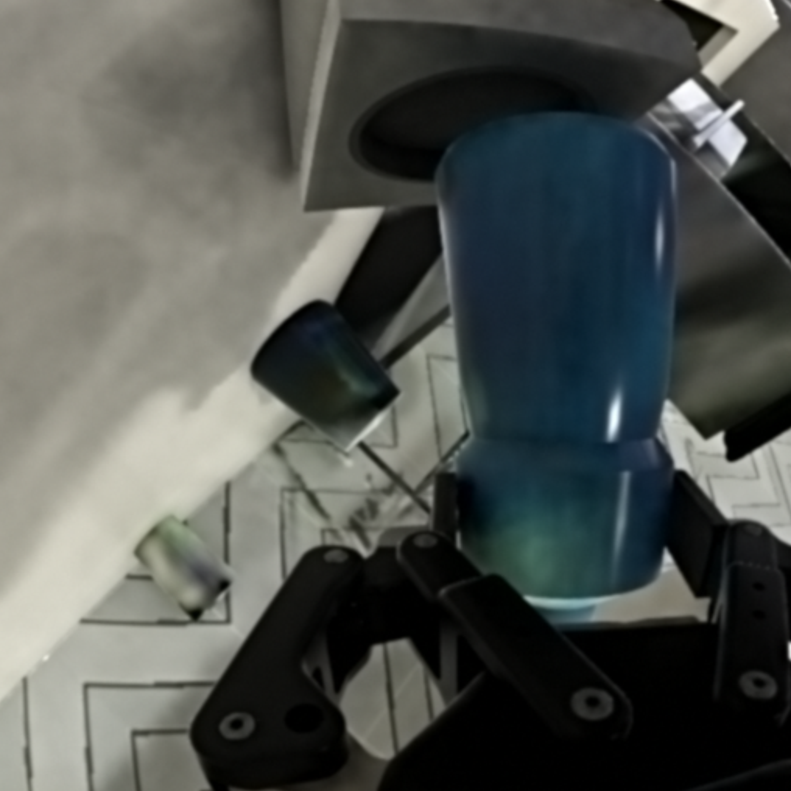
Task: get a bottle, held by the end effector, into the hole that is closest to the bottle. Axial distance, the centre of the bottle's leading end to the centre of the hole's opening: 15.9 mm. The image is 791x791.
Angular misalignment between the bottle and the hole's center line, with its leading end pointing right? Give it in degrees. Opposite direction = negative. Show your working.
Leading end at [555, 161]
50 mm back along its center line: [562, 321]
If it were straight, that would be at [586, 319]
The difference has a component of 23.0 px left
At about 3.43 px/mm, that's 23.0 / 3.43 = 6.7 mm
Its tail end leans asin(6.7 / 50) = 8° that way, so its leading end points right
Answer: 8
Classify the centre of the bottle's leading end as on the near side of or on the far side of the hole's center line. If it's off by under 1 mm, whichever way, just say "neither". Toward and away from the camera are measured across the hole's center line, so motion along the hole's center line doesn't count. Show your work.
Leading end at [555, 161], hole at [474, 134]
Gap along the axis ≈ 15.9 mm
Pushed straight in, it lands at [545, 117]
Its miss has a component of 4.6 px to the near side
Scale that way ≈ 1.43 px/mm
Offset = 4.6 / 1.43 = 3.2 mm
Answer: Near side
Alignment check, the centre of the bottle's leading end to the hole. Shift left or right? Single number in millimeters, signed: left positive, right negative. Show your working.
Leading end at [555, 161], hole at [474, 134]
Gap along the axis ≈ 15.9 mm
Pushed straight in, it lands at [545, 117]
Its miss has a component of 73.4 px right
Scale that way ≈ 3.18 px/mm
Offset = 73.4 / 3.18 = 23.1 mm
Answer: 23.1
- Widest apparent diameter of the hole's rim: 231 px
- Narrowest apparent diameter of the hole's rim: 104 px
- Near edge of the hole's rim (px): [452, 76]
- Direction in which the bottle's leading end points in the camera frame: [-0.02, -0.99, -0.11]
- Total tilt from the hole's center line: 8°
